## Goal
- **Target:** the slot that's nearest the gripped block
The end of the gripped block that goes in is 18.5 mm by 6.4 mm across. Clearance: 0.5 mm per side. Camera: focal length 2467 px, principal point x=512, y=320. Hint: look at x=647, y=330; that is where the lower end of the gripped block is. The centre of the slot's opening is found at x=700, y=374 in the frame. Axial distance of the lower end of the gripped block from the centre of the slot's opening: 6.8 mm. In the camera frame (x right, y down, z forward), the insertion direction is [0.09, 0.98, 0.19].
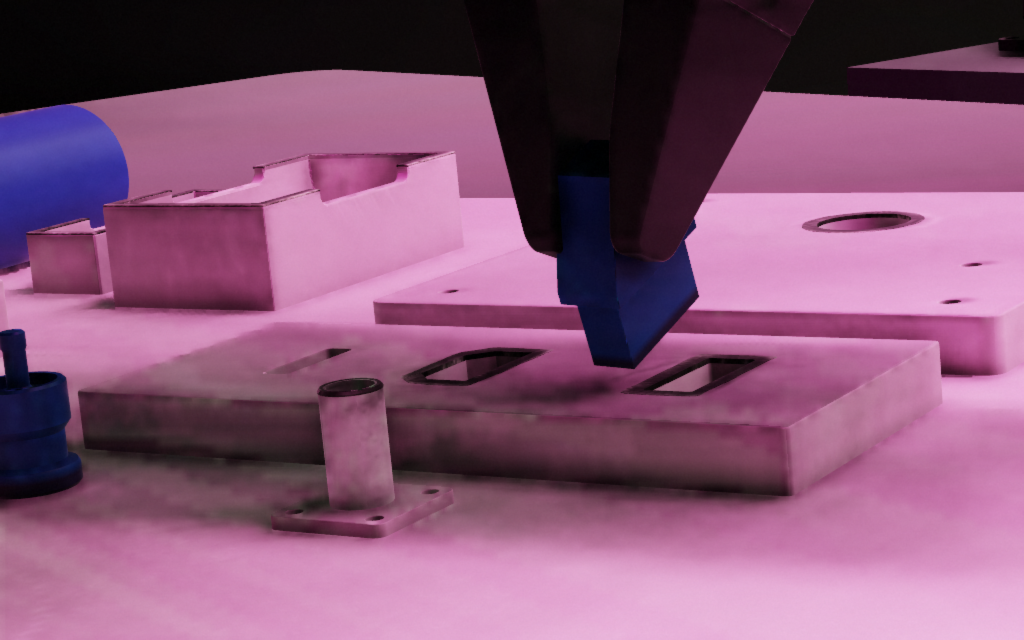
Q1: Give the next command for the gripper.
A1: Tilt the gripped block's top 9° right and 18° away from the camera, pivoting on its leading end. Twist it 4° counterclockwise, as seen from its top. Move the gripped block 7 mm right and 1 mm away from the camera. Then slide it straight in.
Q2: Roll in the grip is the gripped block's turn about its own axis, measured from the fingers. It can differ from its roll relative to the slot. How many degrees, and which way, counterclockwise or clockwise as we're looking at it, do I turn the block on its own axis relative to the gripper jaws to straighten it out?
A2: 5 degrees counterclockwise
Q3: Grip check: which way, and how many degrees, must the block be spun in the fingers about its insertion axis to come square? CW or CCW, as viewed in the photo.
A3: CCW 5°
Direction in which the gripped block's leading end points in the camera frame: [0.25, 0.85, 0.47]
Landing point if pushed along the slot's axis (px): x=651, y=379
